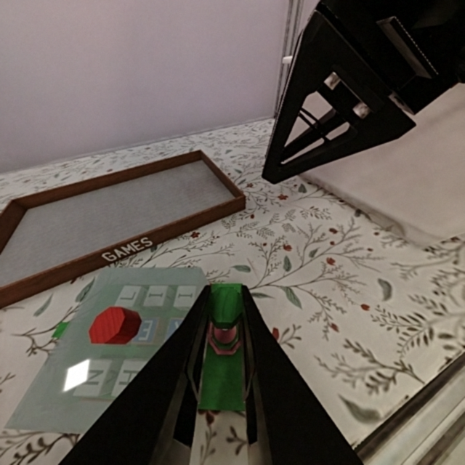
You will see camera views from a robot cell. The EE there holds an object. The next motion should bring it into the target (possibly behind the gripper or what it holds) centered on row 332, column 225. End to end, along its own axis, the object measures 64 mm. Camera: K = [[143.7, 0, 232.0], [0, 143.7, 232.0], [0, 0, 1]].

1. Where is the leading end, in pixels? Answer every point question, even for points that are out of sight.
[225, 334]
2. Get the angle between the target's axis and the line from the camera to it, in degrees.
7 deg
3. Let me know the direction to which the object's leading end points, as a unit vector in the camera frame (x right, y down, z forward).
[-0.03, 0.76, 0.64]
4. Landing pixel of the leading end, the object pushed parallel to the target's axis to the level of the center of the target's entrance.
[225, 334]
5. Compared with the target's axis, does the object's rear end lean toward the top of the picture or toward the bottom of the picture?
Up
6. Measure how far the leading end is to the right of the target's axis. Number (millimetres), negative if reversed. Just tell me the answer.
+0.4
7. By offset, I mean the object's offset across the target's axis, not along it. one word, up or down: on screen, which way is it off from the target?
down
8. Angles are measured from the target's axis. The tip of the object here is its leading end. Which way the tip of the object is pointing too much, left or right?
It points too much to the left.
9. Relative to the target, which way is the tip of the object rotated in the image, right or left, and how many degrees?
Left, 5 degrees
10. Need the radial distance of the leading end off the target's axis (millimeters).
1.9 mm
